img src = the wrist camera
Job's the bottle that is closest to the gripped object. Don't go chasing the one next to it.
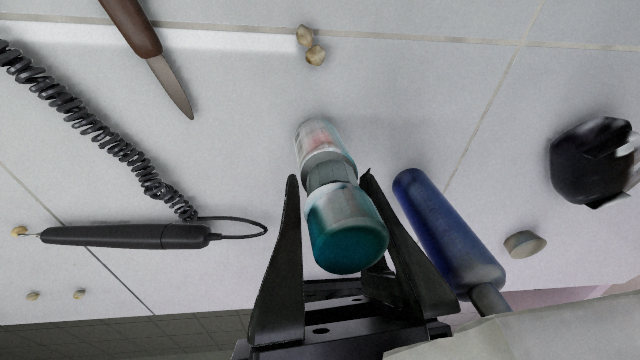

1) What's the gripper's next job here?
Swing the gripped object's rear end 3° left and 3° towards the camera, pivoting on its leading end. Move the gripped object 1 mm towards the camera. Then guide it straight on.

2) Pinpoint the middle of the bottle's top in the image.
[335, 202]

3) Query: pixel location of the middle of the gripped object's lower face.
[337, 213]

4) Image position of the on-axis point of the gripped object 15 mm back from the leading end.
[343, 237]

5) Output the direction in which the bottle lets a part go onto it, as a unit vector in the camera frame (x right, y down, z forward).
[-0.08, -0.60, 0.79]

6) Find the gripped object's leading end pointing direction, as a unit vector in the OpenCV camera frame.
[-0.14, -0.63, 0.77]

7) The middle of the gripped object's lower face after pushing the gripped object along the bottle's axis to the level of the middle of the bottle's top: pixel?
[335, 203]

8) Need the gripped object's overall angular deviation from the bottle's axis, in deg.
4
